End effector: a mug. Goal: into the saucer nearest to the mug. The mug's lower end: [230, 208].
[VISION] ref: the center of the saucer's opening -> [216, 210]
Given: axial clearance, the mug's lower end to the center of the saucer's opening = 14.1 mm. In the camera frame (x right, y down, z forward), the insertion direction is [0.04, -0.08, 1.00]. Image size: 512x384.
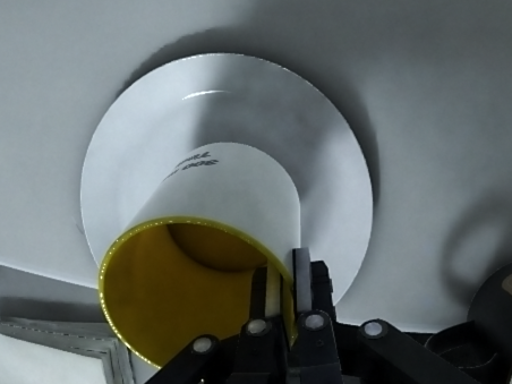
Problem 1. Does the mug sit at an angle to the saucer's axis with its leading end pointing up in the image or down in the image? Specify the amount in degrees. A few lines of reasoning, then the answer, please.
Leading end at [230, 208]
50 mm back along its center line: [214, 252]
If it were straight, that would be at [208, 227]
The difference has a component of 26.5 px down in the image
At about 2.07 px/mm, that's 26.5 / 2.07 = 12.8 mm
Its back end leans asin(12.8 / 50) = 15° that way, so its leading end points up in the image
Answer: Up, 15 deg
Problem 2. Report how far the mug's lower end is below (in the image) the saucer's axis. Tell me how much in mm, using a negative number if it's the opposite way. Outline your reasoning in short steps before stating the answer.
Leading end at [230, 208], saucer at [216, 210]
Gap along the axis ≈ 14.1 mm
Pushed straight in, it lands at [235, 204]
Its miss has a component of 6.5 px up in the image
Scale that way ≈ 1.63 px/mm
Offset = 6.5 / 1.63 = 4.0 mm
Answer: -4.0
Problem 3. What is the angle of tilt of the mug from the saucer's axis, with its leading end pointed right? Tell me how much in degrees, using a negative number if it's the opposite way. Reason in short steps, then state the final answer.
Leading end at [230, 208]
50 mm back along its center line: [214, 252]
If it were straight, that would be at [208, 227]
The difference has a component of 4.7 px right
At about 2.06 px/mm, that's 4.7 / 2.06 = 2.3 mm
Its back end leans asin(2.3 / 50) = 3° that way, so its leading end points left
Answer: -3
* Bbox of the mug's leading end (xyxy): [163, 141, 299, 266]
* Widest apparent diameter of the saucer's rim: 291 px
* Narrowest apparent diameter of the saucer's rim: 278 px
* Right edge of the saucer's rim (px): [369, 211]
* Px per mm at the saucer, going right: 1.6
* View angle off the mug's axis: 27 deg
